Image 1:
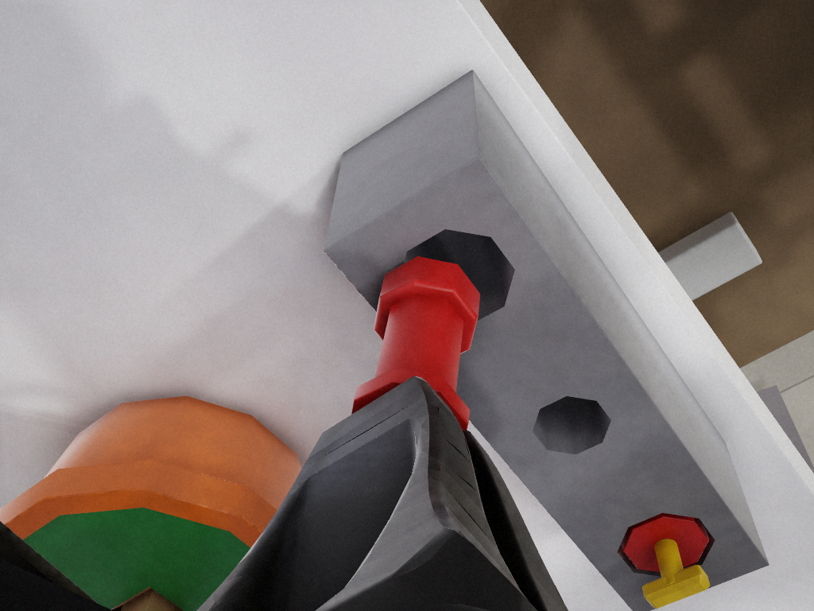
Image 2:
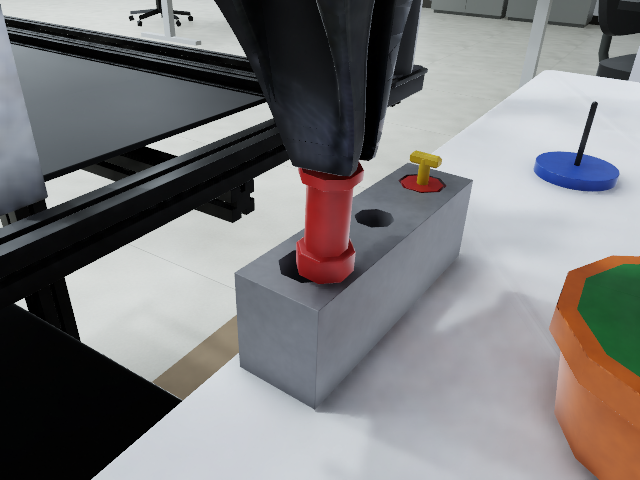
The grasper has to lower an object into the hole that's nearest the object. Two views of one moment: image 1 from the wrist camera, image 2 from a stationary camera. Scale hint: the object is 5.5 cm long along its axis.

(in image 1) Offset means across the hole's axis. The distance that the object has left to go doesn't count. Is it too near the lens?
No
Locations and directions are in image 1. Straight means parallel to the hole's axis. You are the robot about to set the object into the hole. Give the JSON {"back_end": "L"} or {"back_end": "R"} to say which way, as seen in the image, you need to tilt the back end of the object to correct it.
{"back_end": "R"}
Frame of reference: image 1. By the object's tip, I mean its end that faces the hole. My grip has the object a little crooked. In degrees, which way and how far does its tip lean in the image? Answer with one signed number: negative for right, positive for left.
-5°
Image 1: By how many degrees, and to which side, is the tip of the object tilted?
5° to the right
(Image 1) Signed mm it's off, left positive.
5 mm
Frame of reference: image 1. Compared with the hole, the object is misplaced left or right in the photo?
Left
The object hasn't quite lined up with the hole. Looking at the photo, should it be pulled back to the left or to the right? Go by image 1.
It should be pulled back to the right.
